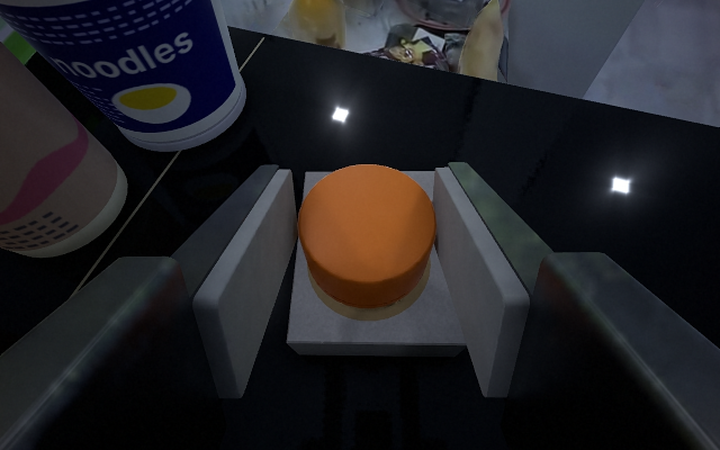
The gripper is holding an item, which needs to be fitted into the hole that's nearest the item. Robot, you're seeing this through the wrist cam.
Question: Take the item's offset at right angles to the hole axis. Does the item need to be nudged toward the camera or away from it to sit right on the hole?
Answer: Away from it

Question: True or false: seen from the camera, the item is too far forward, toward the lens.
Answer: True

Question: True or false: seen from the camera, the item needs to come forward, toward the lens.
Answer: False
